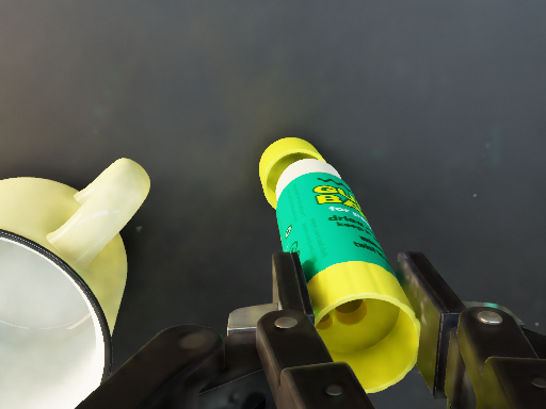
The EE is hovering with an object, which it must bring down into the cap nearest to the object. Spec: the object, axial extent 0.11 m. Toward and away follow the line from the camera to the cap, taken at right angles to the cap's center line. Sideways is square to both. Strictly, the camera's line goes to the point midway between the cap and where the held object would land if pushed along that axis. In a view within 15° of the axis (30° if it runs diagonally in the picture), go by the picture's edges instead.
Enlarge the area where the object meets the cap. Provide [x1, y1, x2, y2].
[210, 70, 430, 290]
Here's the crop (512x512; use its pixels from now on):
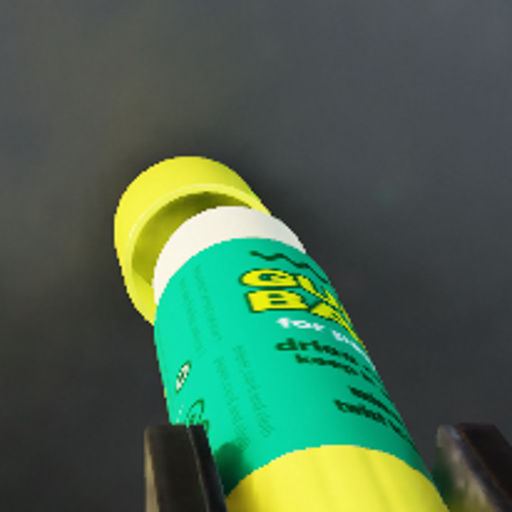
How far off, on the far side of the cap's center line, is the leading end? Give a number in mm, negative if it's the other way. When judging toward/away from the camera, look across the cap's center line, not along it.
-2.2
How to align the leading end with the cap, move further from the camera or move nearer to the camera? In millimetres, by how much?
2.2 mm further
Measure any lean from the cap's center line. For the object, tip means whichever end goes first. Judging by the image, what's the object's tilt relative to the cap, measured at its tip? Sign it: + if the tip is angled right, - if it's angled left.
3°
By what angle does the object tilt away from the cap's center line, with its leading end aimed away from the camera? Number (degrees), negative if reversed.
-4
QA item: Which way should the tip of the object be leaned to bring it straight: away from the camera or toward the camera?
The tip should be leaned 4° away from the camera.
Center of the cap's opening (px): (204, 263)
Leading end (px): (228, 272)
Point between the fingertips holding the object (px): (315, 502)
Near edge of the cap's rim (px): (171, 200)
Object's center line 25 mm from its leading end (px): (247, 327)
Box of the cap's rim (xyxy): [131, 191, 277, 334]
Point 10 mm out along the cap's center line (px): (211, 278)
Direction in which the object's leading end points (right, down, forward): [-0.07, -0.38, 0.92]
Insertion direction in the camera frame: [-0.09, -0.29, 0.95]
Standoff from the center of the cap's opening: 18.2 mm
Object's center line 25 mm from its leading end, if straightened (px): (251, 314)
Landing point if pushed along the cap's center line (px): (214, 246)
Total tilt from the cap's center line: 5°
